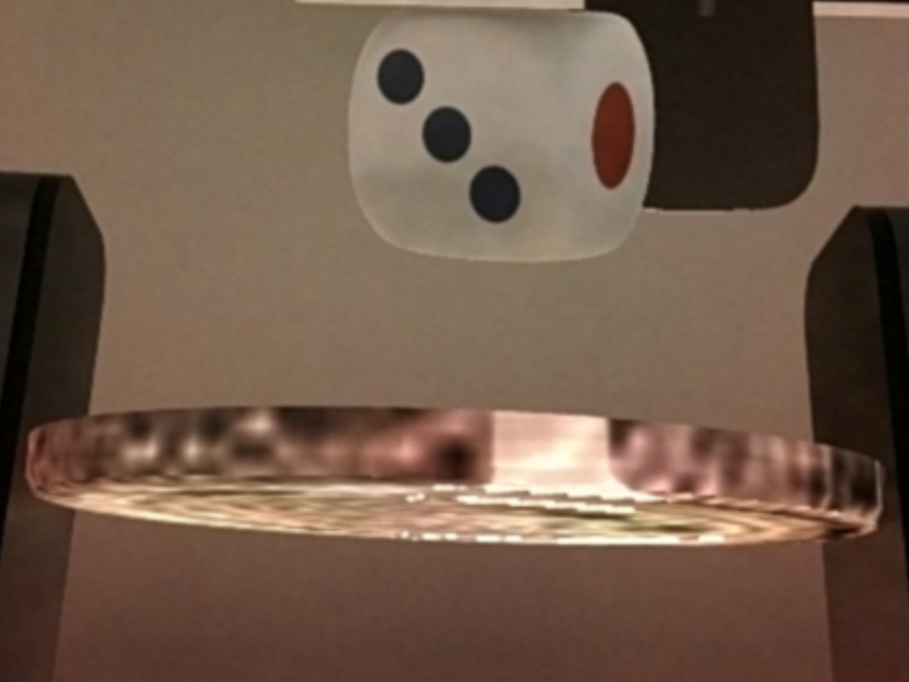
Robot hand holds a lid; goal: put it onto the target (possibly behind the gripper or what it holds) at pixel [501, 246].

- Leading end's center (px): (451, 462)
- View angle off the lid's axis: 85 degrees
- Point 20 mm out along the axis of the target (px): (494, 516)
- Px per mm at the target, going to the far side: 1.9
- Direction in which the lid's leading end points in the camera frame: [0.04, -0.94, 0.34]
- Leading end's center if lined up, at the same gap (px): (496, 452)
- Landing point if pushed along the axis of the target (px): (456, 251)
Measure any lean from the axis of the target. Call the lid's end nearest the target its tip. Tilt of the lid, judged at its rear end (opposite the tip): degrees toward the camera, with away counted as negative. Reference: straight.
21°
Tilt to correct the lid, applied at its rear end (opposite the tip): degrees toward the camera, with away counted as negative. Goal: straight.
-21°
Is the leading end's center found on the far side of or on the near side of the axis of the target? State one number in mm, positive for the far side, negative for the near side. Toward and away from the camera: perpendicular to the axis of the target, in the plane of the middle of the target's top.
-3.2
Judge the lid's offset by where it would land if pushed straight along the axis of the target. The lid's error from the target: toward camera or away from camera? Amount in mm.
Toward camera, 3.2 mm.
